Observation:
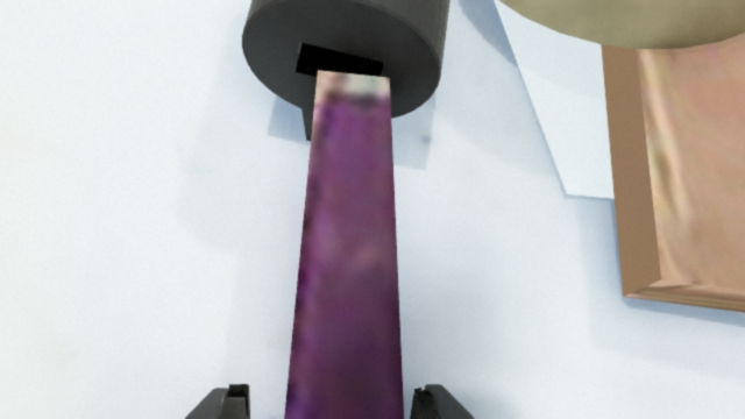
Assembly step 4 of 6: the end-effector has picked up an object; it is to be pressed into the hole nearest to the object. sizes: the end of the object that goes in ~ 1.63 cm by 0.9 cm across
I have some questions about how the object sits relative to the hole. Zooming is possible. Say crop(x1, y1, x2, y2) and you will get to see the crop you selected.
crop(140, 20, 530, 410)
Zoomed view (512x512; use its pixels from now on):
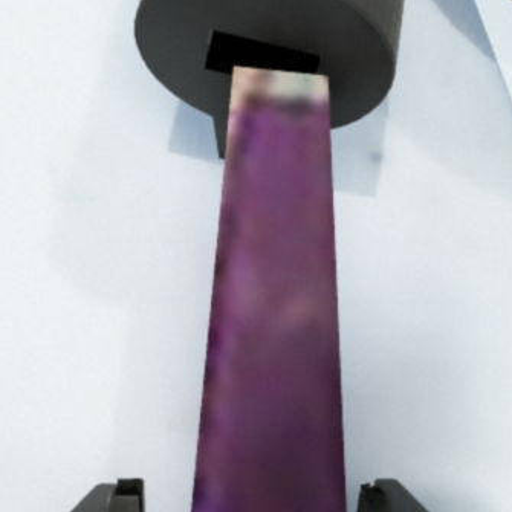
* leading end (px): x=279, y=87
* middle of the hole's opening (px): x=263, y=63
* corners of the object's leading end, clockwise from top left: x=233, y=66, x=328, y=71, x=322, y=106, x=233, y=101
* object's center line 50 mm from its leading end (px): x=269, y=419
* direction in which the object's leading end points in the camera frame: [0.01, -0.91, 0.41]
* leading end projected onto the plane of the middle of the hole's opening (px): x=282, y=74
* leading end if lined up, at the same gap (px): x=261, y=76
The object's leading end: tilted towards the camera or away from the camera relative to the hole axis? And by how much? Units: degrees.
away, 2°
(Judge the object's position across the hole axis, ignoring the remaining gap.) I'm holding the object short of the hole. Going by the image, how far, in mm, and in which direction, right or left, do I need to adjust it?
3.0 mm, left
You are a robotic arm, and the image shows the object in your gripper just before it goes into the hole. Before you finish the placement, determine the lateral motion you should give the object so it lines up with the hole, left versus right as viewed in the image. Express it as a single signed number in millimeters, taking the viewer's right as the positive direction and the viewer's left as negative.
-3.0 mm
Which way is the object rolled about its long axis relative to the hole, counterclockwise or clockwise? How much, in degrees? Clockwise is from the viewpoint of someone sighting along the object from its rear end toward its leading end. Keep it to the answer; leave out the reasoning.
counterclockwise, 7°
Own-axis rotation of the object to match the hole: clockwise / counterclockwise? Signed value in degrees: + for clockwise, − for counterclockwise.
7
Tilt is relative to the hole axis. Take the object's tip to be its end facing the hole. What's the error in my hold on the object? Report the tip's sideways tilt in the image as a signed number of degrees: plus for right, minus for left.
-8°
